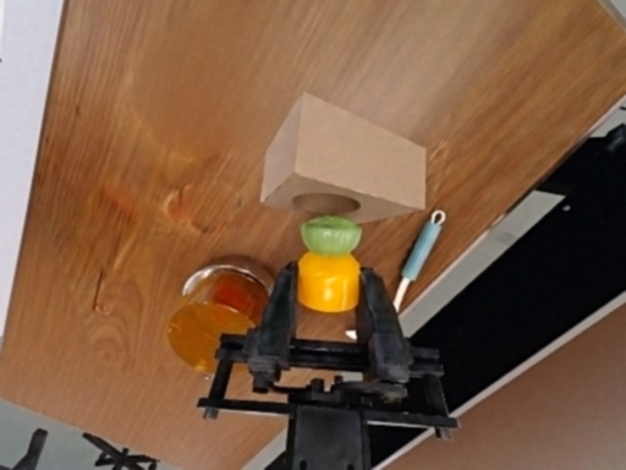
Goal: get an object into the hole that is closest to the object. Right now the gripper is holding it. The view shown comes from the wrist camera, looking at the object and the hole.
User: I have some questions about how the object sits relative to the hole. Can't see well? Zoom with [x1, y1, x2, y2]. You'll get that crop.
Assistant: [220, 150, 410, 340]
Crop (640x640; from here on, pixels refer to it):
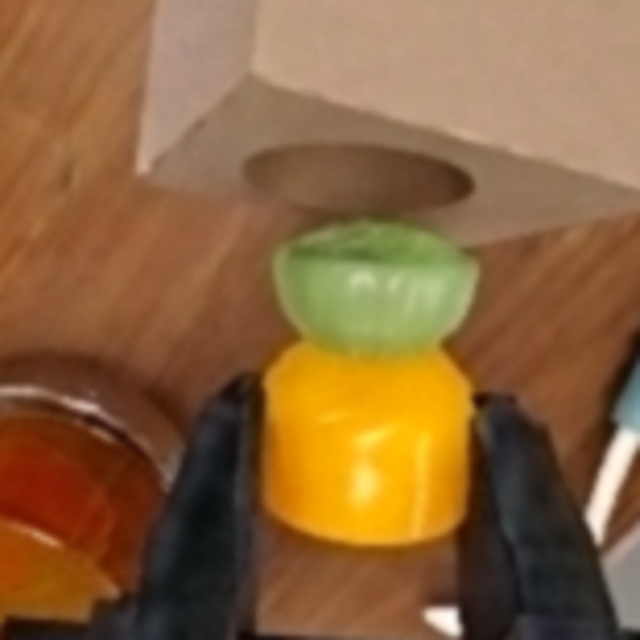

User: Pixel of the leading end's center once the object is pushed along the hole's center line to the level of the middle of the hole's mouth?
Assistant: x=384, y=184

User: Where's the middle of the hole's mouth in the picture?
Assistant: x=355, y=183

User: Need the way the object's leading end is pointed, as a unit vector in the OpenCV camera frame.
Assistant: [0.07, -0.98, -0.20]

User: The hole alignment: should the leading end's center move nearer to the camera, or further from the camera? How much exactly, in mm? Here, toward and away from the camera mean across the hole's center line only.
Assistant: Hard to tell from this view: probably between 6 mm nearer and 5 mm further. I'd look again from closer, or from another side.

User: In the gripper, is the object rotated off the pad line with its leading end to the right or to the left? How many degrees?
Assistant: 1° right

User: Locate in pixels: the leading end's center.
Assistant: x=381, y=222

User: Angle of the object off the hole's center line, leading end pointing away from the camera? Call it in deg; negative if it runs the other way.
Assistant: -20

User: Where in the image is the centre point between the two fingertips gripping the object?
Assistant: x=365, y=417
